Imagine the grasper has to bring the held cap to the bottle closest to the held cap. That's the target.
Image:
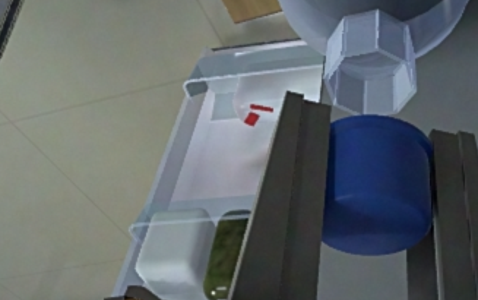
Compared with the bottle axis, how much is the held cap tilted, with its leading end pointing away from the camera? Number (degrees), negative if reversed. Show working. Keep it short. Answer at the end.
If it were straight, the held cap would be seen about 47° from end-on
It's seen about 53° from end-on
Its back end leans 53 - 47 = 6° away from the camera, so its leading end points toward the camera
Final answer: -6
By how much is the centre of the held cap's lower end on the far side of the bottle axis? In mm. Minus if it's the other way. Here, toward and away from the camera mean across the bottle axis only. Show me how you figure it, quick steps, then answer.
Leading end at [370, 155], bottle at [370, 85]
Gap along the axis ≈ 24.6 mm
Pushed straight on, it lands at [371, 95]
Its miss has a component of 10.0 px away from the camera
Scale that way ≈ 2.54 px/mm
Offset = 10.0 / 2.54 = 3.9 mm
Final answer: 3.9
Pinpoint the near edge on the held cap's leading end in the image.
[371, 114]
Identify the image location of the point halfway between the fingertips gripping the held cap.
[370, 143]
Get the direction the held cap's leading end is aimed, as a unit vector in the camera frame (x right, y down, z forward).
[0.04, -0.78, 0.63]
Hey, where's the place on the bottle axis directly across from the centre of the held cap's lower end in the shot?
[369, 145]
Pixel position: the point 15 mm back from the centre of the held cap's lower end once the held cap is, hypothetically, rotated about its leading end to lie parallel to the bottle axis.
[369, 199]
